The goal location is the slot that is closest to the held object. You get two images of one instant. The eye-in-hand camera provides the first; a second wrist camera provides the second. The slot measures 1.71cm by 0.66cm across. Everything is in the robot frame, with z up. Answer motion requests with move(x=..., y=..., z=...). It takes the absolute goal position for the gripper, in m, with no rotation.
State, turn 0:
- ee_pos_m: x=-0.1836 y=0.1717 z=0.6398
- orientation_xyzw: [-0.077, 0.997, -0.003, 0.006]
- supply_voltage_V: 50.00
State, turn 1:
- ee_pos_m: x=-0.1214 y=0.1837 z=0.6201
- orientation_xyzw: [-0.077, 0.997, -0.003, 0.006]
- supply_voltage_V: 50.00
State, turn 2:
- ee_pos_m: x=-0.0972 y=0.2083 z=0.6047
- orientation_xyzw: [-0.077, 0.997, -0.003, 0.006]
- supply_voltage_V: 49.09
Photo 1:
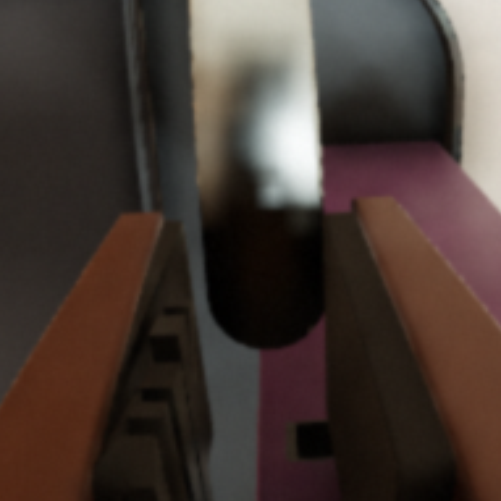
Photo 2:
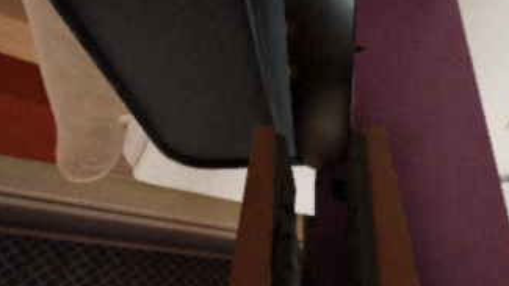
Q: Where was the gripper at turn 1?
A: x=-0.1214 y=0.1837 z=0.6201
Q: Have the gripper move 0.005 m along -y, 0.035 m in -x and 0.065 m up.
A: move(x=-0.1322, y=0.2033, z=0.6697)
